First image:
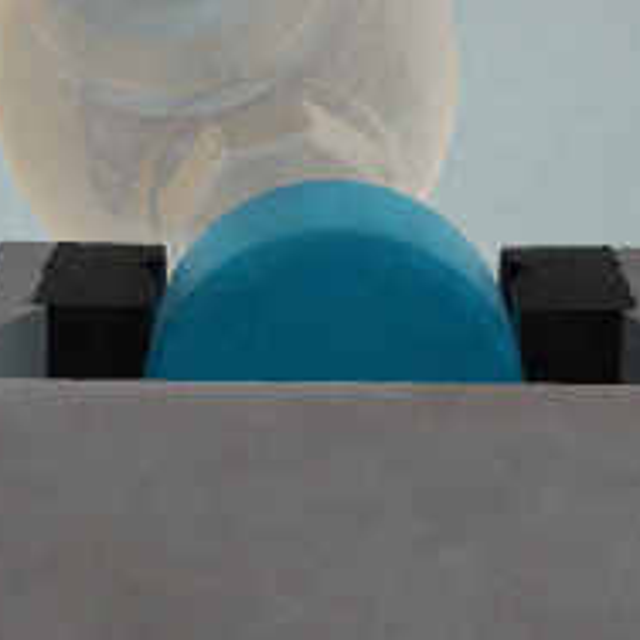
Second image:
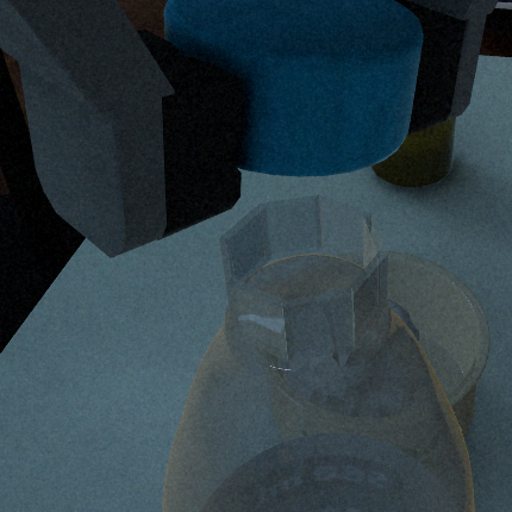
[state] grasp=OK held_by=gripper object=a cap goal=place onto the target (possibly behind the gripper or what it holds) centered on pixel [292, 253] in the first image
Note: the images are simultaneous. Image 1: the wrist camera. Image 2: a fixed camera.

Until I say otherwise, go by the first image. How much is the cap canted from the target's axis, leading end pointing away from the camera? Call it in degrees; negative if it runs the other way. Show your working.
If it were straight, the cap would be seen about 26° from end-on
It's seen about 23° from end-on
Its back end leans 26 - 23 = 3° towards the camera, so its leading end points away from the camera
=> 3
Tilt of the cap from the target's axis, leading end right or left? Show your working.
Leading end at (331, 346)
10 mm back along its center line: (333, 395)
If it were straight, that would be at (350, 397)
The difference has a component of 15.9 px left
At about 12.33 px/mm, that's 15.9 / 12.33 = 1.3 mm
Its back end leans asin(1.3 / 10) = 7° that way, so its leading end points right
=> right
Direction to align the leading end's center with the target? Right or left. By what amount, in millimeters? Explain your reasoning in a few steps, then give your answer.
Leading end at (331, 346), target at (292, 253)
Gap along the axis ≈ 22.2 mm
Pushed straight on, it lands at (296, 252)
Its miss has a component of 4.4 px right
Scale that way ≈ 10.14 px/mm
Offset = 4.4 / 10.14 = 0.4 mm
=> left, 0.4 mm
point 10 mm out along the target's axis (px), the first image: (306, 292)
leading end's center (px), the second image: (291, 119)
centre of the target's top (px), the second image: (303, 245)
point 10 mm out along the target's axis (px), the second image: (299, 192)
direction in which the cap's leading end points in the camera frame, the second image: [-0.13, 0.85, 0.51]
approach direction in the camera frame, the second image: [-0.02, 0.81, 0.59]
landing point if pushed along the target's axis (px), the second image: (301, 247)
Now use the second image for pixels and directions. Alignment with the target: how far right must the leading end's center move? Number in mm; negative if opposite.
0.3
